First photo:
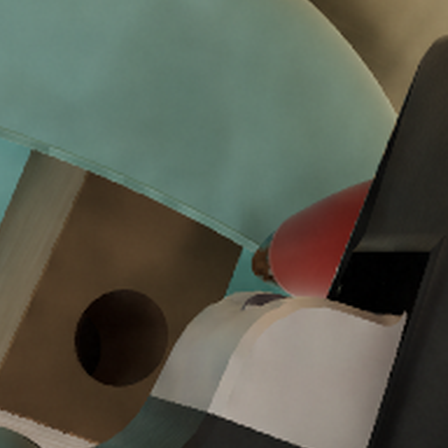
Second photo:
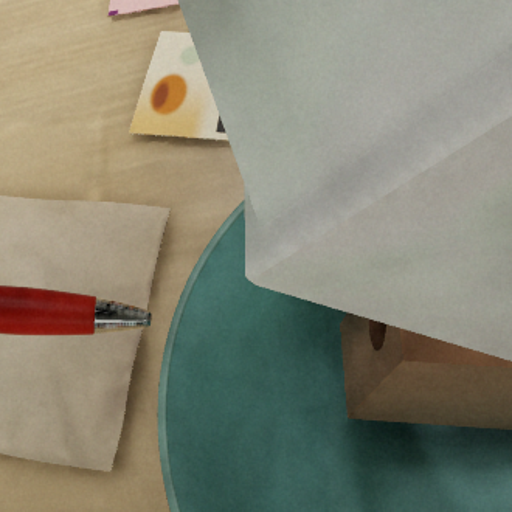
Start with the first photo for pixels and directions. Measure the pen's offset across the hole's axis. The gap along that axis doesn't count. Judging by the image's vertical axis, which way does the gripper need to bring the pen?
Down

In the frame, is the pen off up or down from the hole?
up

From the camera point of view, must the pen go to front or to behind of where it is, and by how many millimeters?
To front, 3 mm

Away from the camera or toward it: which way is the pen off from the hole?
away
